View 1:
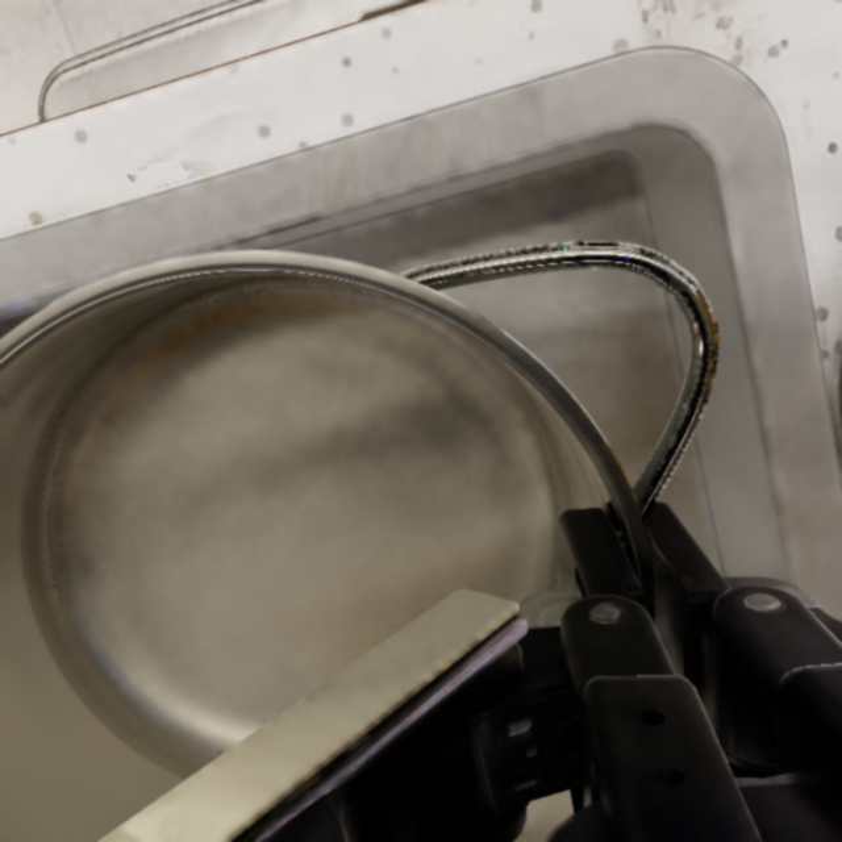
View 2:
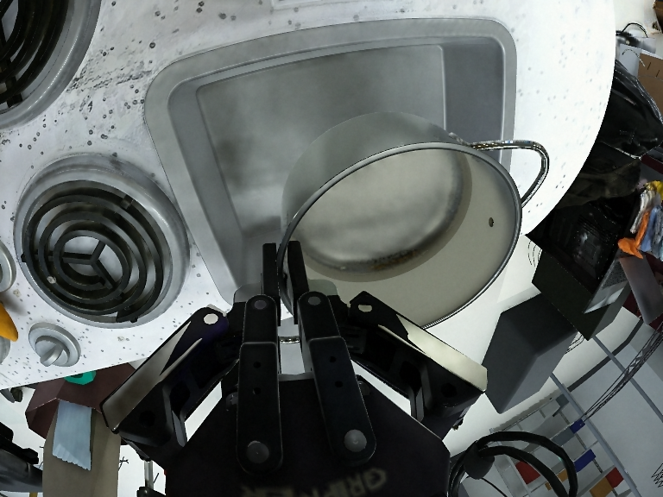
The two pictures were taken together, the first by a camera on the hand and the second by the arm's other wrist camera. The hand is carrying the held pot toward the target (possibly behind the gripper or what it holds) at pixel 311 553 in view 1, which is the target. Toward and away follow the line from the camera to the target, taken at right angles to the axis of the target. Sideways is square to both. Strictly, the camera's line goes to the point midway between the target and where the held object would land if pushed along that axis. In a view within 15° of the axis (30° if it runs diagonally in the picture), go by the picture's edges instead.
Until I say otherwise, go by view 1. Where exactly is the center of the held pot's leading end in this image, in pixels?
(309, 531)
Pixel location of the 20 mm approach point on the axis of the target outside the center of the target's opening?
(293, 592)
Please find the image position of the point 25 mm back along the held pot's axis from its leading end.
(295, 571)
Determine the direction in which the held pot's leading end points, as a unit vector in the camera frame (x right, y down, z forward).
[0.00, -0.20, 0.98]
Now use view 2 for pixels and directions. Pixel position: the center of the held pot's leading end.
(376, 198)
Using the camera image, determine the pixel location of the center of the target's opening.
(374, 164)
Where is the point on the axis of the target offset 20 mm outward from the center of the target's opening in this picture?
(387, 175)
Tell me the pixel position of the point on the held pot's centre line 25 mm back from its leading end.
(388, 222)
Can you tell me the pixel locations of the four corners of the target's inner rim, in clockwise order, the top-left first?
(162, 90), (504, 37), (493, 220), (243, 300)
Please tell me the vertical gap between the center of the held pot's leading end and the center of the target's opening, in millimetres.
19.4 mm
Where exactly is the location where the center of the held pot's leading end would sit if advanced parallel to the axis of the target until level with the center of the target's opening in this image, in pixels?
(364, 185)
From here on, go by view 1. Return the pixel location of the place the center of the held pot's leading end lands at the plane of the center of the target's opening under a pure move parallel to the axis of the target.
(326, 497)
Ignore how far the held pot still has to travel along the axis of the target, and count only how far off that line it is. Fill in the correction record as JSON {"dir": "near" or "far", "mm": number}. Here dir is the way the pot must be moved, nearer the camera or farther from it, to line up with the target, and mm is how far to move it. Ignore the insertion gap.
{"dir": "far", "mm": 16.0}
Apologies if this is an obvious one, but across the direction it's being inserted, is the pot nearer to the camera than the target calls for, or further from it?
nearer
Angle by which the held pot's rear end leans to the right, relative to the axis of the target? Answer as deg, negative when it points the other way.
2
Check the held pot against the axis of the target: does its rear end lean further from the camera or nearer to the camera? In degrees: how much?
nearer, 9°
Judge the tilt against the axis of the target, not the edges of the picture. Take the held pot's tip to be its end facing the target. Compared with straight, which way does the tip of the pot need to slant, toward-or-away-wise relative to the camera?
Toward the camera
